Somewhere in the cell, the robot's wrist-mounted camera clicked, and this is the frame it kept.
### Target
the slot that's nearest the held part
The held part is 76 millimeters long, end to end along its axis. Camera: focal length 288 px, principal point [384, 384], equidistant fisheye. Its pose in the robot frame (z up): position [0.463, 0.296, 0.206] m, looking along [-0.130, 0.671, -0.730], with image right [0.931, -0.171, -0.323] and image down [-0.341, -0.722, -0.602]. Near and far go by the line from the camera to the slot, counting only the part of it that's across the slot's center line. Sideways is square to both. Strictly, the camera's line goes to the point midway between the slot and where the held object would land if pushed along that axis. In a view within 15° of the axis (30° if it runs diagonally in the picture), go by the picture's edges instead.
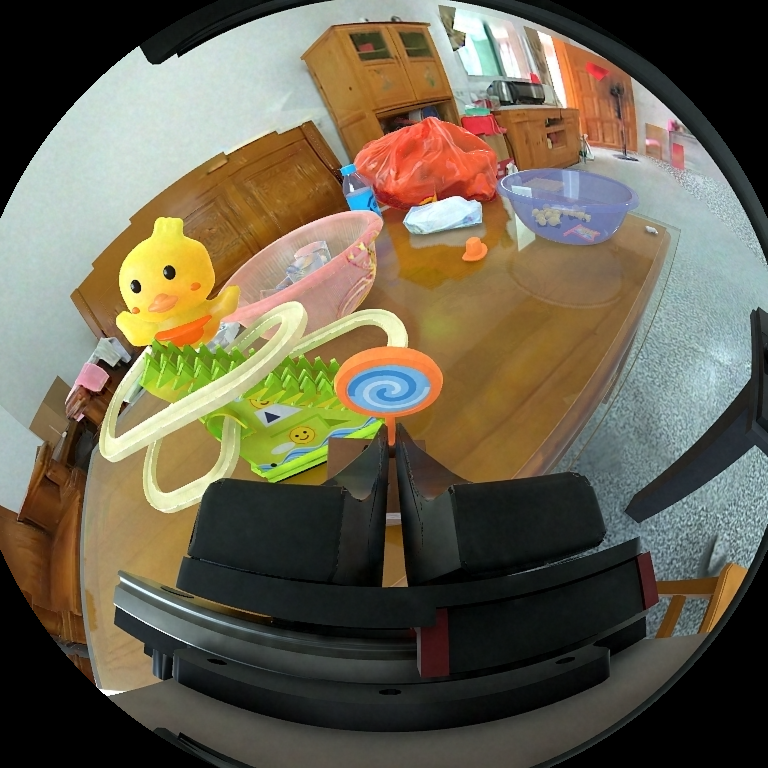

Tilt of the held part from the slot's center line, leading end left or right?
right
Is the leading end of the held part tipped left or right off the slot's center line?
right
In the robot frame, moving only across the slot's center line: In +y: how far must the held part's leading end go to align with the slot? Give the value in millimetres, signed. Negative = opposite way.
-3.9
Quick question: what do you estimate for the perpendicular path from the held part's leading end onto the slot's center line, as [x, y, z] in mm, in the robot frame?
[-3.9, -3.9, 1.0]
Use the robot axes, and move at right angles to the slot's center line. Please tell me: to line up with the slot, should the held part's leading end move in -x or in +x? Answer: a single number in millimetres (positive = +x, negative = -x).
-3.9
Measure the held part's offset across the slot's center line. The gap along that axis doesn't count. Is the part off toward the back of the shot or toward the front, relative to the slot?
Toward the back
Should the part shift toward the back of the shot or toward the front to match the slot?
Toward the front
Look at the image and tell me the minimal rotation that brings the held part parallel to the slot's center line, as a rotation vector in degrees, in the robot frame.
[6, 11, 0]
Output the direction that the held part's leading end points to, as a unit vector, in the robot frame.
[-0.27, 0.12, -0.95]
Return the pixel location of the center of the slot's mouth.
[384, 451]
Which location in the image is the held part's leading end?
[390, 442]
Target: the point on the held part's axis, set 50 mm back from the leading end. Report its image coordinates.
[388, 392]
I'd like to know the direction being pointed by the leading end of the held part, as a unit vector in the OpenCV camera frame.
[0.04, 0.58, 0.81]
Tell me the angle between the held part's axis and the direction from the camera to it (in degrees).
24°
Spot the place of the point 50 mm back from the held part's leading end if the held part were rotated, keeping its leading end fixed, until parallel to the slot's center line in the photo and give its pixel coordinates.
[414, 400]
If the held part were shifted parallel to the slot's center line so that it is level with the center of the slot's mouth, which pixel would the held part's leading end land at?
[389, 444]
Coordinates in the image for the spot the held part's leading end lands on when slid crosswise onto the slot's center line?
[384, 450]
